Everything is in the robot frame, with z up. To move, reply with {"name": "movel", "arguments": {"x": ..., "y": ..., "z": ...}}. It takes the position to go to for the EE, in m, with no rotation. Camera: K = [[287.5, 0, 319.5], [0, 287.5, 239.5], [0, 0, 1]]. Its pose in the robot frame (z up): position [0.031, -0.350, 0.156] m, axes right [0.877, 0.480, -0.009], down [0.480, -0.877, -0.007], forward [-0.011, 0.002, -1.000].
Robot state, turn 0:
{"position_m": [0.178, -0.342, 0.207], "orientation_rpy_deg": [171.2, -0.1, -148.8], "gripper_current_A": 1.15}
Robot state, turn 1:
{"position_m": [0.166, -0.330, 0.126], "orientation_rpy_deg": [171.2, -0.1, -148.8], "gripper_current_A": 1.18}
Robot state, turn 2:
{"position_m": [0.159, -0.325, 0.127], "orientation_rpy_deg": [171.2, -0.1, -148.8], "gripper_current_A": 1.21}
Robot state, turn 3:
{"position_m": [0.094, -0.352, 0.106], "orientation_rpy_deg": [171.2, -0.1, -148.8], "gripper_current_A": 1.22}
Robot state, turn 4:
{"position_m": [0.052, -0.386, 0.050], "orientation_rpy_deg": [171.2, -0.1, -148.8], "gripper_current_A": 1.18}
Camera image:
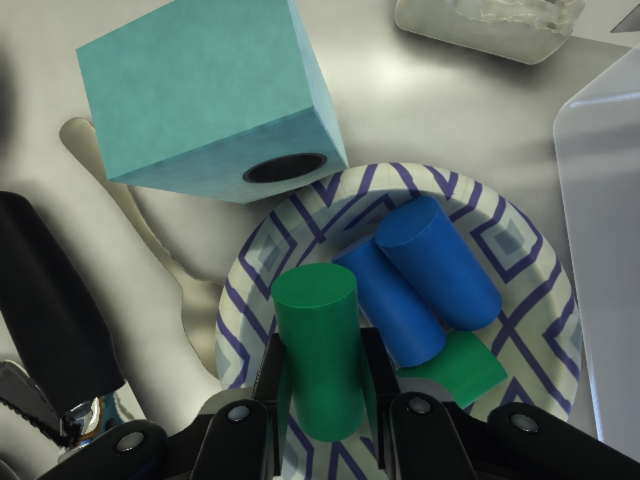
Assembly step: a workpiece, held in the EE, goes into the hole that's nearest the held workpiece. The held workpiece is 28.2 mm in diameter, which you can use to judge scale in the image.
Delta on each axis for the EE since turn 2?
[-0.107, -0.061, -0.077]

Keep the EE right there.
{"name": "movel", "arguments": {"x": 0.052, "y": -0.386, "z": 0.050}}
